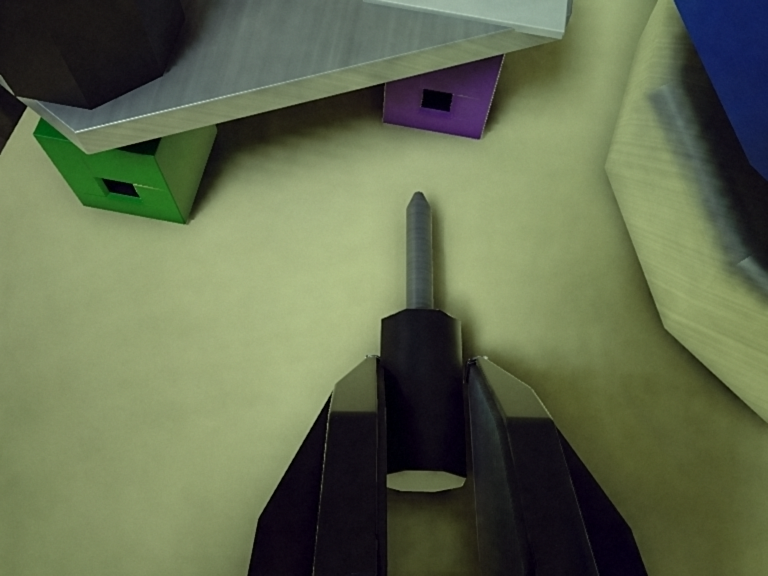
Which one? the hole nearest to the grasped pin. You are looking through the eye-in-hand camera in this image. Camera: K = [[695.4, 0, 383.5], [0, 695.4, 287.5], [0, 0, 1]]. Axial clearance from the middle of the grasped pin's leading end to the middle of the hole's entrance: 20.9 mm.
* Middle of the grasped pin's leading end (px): (418, 193)
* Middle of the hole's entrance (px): (436, 102)
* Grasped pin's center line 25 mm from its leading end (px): (419, 304)
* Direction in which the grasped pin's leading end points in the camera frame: [0.02, -0.88, 0.48]
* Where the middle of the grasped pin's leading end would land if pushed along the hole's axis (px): (435, 109)
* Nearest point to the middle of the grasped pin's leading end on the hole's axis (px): (419, 186)
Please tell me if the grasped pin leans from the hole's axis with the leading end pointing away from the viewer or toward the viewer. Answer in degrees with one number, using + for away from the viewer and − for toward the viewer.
6
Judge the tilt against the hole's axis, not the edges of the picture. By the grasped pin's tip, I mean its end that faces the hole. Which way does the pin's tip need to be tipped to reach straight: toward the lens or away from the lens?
Toward the lens, by 6°.
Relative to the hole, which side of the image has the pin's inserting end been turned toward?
Left
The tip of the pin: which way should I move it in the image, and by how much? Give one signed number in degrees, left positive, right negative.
-10°
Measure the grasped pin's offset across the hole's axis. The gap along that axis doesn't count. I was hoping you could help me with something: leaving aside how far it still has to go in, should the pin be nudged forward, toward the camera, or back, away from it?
forward
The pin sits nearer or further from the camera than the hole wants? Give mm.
Further, 2.4 mm.
